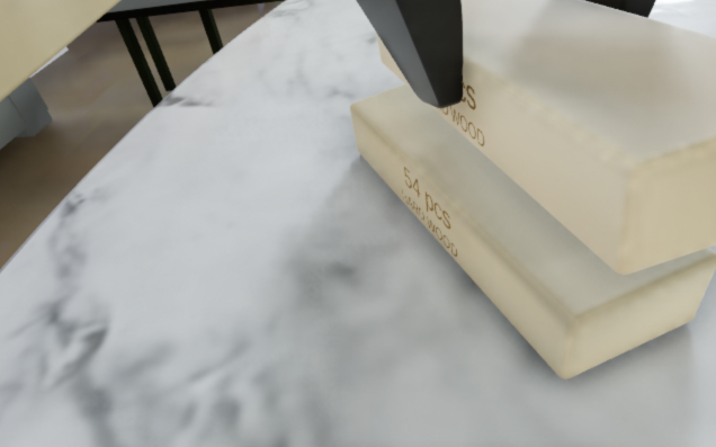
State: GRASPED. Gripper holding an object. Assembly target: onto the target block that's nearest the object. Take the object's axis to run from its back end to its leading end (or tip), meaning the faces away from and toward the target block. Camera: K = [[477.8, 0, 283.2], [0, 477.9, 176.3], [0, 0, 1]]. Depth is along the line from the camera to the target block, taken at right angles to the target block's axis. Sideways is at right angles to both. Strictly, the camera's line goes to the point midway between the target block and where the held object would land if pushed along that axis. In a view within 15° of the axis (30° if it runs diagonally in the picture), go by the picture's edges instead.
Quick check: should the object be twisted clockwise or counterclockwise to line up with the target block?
counterclockwise
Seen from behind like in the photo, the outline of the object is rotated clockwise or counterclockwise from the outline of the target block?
clockwise
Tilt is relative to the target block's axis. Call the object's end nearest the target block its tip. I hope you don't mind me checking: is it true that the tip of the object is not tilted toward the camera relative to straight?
No
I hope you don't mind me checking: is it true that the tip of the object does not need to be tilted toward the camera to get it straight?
Yes
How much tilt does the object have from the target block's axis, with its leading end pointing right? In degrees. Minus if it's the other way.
+3
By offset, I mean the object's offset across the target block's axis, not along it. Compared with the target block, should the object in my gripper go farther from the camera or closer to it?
It should go farther from the camera.
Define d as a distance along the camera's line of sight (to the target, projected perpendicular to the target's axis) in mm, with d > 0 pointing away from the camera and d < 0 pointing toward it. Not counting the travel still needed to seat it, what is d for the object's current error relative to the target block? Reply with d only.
-3
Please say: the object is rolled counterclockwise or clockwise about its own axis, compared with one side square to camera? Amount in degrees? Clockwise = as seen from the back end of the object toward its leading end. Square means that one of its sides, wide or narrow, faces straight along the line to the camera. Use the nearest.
counterclockwise, 32 degrees
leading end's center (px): (522, 108)
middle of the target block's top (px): (480, 155)
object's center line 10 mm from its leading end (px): (522, 53)
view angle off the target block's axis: 53 degrees
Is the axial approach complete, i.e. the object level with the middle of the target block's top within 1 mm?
no
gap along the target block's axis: 12 mm
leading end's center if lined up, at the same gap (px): (480, 100)
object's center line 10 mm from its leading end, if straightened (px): (526, 54)
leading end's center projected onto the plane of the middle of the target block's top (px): (519, 164)
